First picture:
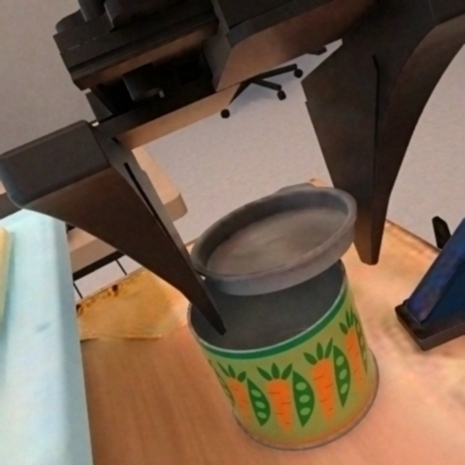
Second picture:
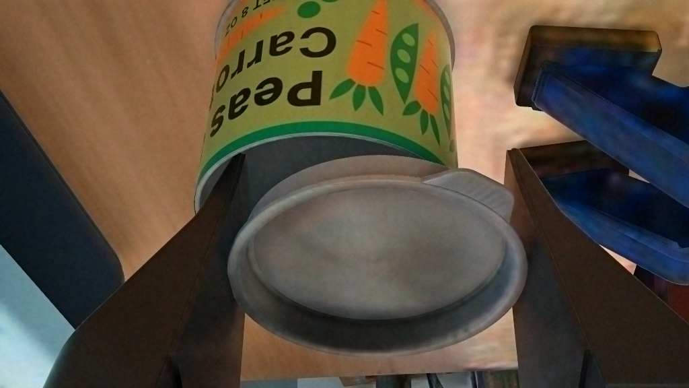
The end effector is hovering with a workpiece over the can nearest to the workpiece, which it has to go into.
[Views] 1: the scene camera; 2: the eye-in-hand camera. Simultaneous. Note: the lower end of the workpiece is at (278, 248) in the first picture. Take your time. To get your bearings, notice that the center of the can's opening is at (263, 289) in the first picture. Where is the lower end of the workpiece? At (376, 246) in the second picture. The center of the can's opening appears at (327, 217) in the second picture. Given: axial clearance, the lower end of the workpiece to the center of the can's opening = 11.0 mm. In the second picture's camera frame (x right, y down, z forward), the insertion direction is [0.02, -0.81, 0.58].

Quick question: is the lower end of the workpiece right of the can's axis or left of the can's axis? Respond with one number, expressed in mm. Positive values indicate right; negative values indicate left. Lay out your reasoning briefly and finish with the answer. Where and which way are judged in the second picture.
Leading end at (376, 246), can at (327, 217)
Gap along the axis ≈ 11.0 mm
Pushed straight in, it lands at (376, 206)
Its miss has a component of 48.2 px right
Scale that way ≈ 4.23 px/mm
Offset = 48.2 / 4.23 = 11.4 mm
Answer: 11.4
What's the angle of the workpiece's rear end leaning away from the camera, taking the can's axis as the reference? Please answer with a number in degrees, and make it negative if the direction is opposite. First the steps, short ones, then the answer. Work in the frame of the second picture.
Leading end at (376, 246)
10 mm back along its center line: (376, 282)
If it were straight, that would be at (375, 284)
The difference has a component of 2.4 px closer to the camera
At about 2.27 px/mm, that's 2.4 / 2.27 = 1.1 mm
Its rear end leans asin(1.1 / 10) = 6° that way, so its leading end points farther from the camera
Answer: -6
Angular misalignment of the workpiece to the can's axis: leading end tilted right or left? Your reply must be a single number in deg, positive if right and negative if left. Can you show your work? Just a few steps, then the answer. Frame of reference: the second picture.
Leading end at (376, 246)
10 mm back along its center line: (376, 282)
If it were straight, that would be at (375, 284)
The difference has a component of 0.7 px right
At about 4.58 px/mm, that's 0.7 / 4.58 = 0.2 mm
Its rear end leans asin(0.2 / 10) = 1° that way, so its leading end points left
Answer: -1
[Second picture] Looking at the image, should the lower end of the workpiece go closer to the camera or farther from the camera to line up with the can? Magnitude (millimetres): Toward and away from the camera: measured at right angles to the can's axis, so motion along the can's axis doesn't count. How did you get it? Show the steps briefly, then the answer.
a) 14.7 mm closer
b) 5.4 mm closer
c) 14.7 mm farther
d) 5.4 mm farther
The second picture: leading end at (376, 246), can at (327, 217)
The first picture: leading end at (278, 248), can at (263, 289)
Let g be the gap along the axis, d the offset away from the second picture's camera, and s the offset to the right in the second picture
s ≈ 11.4 mm
In the second picture it looks 5.9 mm out along the axis: 0.83 g + 0.56 d - 0.02 s = 5.9
In the first picture it looks 12.2 mm out along the axis: 0.8 g - 0.59 d + 0.02 s = 12.2
Solving: g = 11.0 mm, d = -5.4 mm
Answer: d
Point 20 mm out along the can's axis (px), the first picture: (246, 248)
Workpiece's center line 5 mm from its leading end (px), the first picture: (274, 237)
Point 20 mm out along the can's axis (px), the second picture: (324, 291)
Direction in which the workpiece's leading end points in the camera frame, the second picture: [0.01, -0.75, 0.66]
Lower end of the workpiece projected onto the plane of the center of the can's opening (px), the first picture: (286, 270)
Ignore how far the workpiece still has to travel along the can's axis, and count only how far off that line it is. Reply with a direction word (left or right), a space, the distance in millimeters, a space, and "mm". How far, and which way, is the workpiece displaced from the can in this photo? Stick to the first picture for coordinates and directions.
right 11.0 mm
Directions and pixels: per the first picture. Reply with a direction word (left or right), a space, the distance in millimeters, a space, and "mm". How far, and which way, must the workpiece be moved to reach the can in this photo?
left 11.0 mm
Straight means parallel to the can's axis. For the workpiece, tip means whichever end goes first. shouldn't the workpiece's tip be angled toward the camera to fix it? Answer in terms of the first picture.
no
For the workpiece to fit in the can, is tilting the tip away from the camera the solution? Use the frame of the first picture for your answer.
Yes
